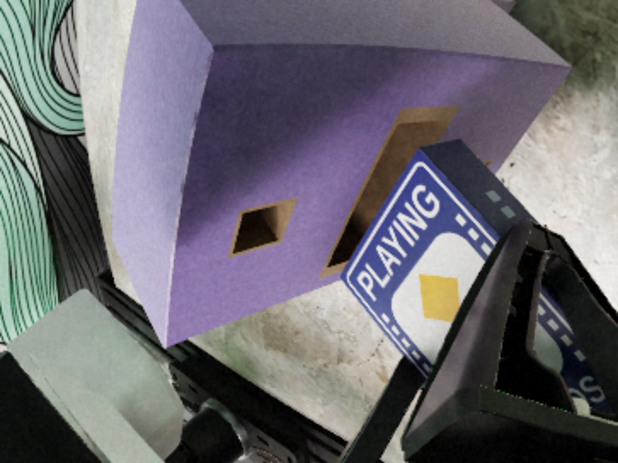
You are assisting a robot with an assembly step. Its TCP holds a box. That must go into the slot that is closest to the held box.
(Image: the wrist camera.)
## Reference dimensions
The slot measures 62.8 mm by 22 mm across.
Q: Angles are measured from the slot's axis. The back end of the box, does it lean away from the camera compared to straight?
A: Yes

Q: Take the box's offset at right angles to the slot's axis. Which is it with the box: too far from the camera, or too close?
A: Too close to the camera, 3 mm.

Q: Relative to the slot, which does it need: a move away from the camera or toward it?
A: away
